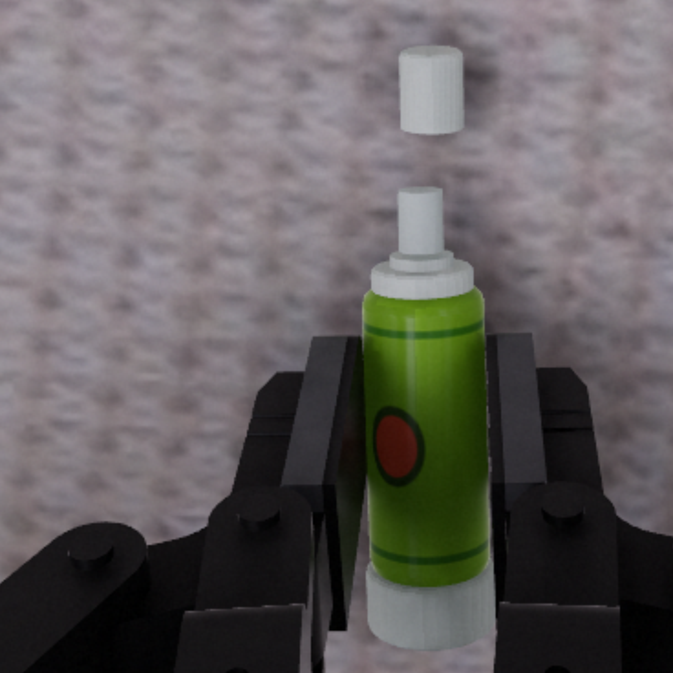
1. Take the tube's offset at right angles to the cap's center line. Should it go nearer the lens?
No
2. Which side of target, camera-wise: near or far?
Near.
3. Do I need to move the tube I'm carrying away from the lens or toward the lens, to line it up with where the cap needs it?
I need to move it away from the lens.
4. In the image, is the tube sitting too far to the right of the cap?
No
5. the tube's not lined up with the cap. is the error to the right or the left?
to the left
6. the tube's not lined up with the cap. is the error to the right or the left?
to the left
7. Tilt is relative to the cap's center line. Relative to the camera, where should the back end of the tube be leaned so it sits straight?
Away from the camera
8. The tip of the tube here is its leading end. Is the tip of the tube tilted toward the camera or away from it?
away
